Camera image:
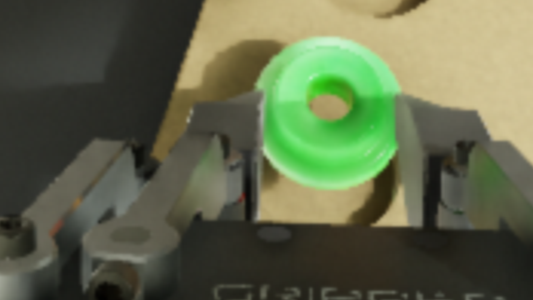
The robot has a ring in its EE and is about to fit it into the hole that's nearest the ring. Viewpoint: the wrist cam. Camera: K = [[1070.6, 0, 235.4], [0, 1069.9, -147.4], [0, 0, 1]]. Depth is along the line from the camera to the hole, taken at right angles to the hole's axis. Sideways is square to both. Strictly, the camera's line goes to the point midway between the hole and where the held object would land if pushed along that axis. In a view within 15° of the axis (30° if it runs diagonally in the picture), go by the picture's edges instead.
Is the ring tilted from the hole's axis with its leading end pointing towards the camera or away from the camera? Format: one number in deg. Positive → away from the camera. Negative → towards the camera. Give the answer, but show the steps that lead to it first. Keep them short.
Leading end at (327, 115)
10 mm back along its center line: (329, 100)
If it were straight, that would be at (337, 95)
The difference has a component of 8.0 px towards the camera
At about 4.13 px/mm, that's 8.0 / 4.13 = 1.9 mm
Its top leans asin(1.9 / 10) = 11° that way, so its leading end points away from the camera
Answer: 11
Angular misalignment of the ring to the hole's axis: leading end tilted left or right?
Right
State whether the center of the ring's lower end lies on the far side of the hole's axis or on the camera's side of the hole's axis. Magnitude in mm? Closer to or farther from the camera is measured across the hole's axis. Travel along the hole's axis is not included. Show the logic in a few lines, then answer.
Leading end at (327, 115), hole at (321, 152)
Gap along the axis ≈ 13.1 mm
Pushed straight in, it lands at (315, 140)
Its miss has a component of 7.2 px away from the camera
Scale that way ≈ 3.96 px/mm
Offset = 7.2 / 3.96 = 1.8 mm
Answer: Far side, 1.8 mm
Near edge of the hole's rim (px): (285, 224)
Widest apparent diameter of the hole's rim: 172 px
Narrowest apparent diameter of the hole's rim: 152 px
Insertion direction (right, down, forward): [-0.15, 0.62, 0.77]
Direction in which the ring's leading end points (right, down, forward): [0.04, 0.53, 0.85]
